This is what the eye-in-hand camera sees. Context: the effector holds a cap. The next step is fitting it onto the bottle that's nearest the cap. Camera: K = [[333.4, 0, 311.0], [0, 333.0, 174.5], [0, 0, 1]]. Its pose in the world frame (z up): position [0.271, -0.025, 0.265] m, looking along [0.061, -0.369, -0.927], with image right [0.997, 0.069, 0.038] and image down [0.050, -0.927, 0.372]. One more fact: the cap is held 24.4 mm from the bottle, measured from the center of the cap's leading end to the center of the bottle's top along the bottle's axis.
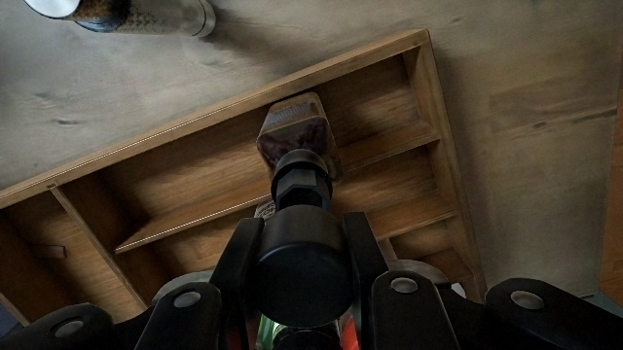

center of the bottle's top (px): [302, 209]
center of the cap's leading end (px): [303, 242]
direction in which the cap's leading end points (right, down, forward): [-0.02, -0.37, 0.93]
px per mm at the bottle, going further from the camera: 2.4
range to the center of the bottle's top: 12.5 cm
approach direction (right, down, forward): [-0.04, -0.37, 0.93]
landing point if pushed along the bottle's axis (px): [302, 205]
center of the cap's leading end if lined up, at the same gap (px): [303, 247]
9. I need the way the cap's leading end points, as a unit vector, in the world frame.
[0.02, 0.00, -1.00]
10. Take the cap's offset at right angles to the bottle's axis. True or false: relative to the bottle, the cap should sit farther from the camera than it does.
True
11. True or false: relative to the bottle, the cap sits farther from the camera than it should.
False
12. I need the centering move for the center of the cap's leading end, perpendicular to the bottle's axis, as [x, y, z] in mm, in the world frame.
[0.1, -1.6, 0.0]
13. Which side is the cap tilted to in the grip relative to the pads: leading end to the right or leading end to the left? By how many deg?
0°
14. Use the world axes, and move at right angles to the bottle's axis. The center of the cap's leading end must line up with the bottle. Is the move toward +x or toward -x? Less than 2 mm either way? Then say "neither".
neither
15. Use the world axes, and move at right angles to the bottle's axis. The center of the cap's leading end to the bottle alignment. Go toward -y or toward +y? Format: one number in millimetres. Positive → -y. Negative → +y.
1.6
